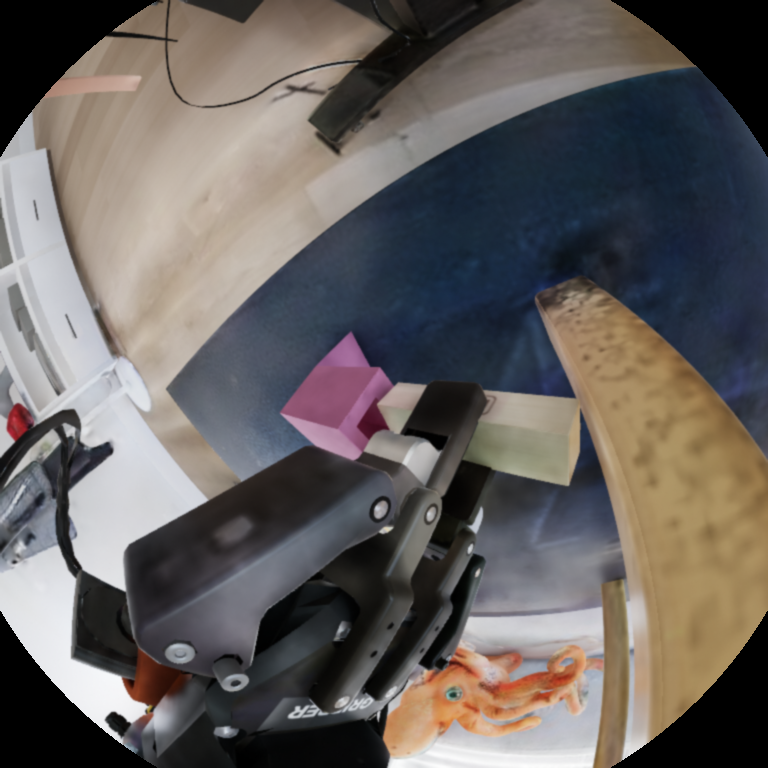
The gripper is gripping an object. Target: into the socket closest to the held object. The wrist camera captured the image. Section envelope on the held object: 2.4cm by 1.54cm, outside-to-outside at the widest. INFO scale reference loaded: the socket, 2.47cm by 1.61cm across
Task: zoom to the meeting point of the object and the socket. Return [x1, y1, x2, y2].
[330, 250, 620, 540]
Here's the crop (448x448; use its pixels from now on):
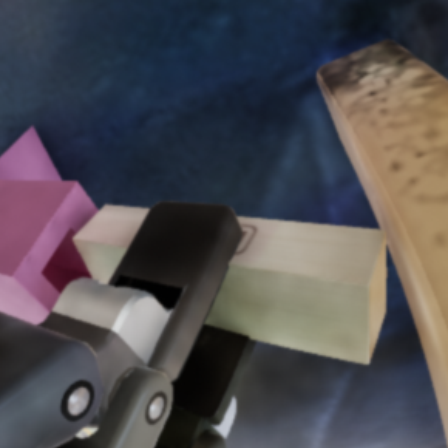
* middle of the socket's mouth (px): (78, 275)
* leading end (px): (104, 253)
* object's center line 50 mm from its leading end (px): (268, 282)
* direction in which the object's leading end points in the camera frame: [-0.69, -0.07, 0.72]
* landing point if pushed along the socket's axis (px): (89, 251)

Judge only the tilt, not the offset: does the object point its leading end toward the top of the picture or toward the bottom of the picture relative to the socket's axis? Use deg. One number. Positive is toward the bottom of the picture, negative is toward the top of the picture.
-1

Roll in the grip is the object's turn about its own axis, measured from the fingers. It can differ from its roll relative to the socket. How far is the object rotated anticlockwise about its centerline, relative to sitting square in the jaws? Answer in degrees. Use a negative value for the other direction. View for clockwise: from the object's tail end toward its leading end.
-12

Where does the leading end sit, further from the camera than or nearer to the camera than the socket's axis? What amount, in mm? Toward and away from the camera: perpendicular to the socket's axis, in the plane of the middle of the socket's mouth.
further, 2.6 mm

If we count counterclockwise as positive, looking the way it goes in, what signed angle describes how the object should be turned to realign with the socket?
12°

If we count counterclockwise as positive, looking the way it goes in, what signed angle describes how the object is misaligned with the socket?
-12°
